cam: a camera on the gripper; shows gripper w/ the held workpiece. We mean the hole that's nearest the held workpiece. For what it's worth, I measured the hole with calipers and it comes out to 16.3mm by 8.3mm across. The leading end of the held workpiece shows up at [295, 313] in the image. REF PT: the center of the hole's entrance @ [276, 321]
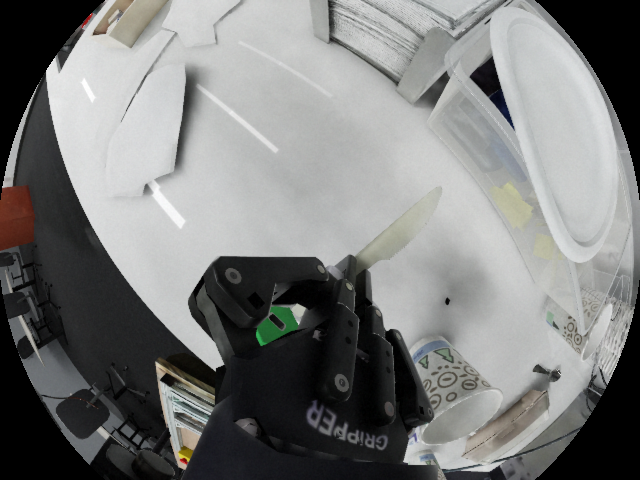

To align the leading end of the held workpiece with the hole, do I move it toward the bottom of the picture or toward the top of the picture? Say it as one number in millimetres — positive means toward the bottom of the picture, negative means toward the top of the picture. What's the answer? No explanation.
-3.9
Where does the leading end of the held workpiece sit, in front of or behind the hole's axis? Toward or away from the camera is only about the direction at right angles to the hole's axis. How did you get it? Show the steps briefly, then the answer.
Leading end at [295, 313], hole at [276, 321]
Gap along the axis ≈ 18.2 mm
Pushed straight in, it lands at [282, 322]
Its miss has a component of 3.9 px away from the viewer
Scale that way ≈ 0.76 px/mm
Offset = 3.9 / 0.76 = 5.1 mm
So: Behind
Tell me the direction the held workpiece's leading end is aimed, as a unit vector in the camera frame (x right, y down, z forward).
[-0.68, 0.63, 0.38]
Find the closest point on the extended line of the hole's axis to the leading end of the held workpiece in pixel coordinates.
[289, 312]
